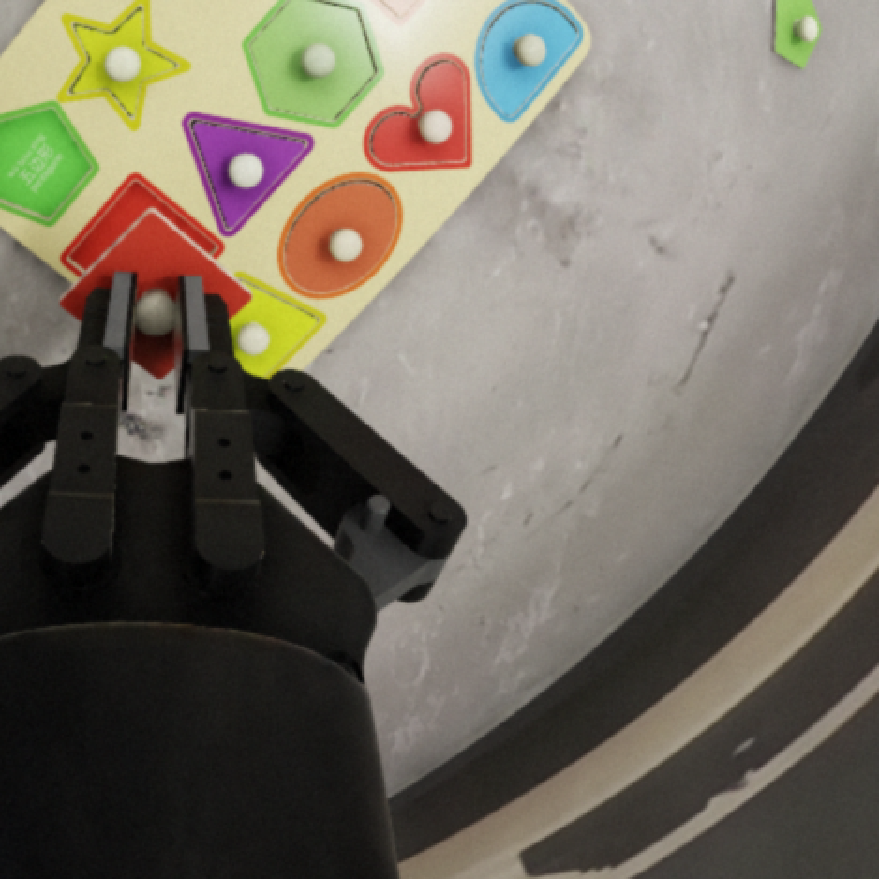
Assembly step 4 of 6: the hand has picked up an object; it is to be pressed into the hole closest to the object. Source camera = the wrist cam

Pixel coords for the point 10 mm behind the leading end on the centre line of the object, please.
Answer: (155, 312)

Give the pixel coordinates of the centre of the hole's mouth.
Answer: (142, 253)

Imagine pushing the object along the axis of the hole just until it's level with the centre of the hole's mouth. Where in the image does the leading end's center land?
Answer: (155, 225)

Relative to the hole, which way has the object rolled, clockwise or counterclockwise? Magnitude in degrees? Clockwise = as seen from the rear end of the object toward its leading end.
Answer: clockwise, 2°

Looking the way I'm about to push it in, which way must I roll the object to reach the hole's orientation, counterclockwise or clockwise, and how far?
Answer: Counterclockwise, 2°.

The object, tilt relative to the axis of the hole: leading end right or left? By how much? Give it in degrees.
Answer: right, 1°

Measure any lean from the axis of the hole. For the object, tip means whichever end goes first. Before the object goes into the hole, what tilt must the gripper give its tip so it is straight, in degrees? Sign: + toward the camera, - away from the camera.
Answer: -7°

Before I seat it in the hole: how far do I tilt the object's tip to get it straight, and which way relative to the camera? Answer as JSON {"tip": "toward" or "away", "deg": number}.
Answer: {"tip": "away", "deg": 7}

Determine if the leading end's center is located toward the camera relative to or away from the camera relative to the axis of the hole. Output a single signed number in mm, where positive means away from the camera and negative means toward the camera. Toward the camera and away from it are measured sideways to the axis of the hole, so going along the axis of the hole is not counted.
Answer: -11.6

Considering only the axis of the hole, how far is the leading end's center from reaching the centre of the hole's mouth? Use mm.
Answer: 71.3 mm

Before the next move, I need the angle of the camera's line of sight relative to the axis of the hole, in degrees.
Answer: 19°

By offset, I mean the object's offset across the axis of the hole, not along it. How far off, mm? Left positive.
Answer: -5.0 mm

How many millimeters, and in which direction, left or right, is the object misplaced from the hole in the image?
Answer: 5.0 mm, right

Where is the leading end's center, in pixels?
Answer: (155, 295)

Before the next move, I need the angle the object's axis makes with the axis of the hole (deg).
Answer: 7°
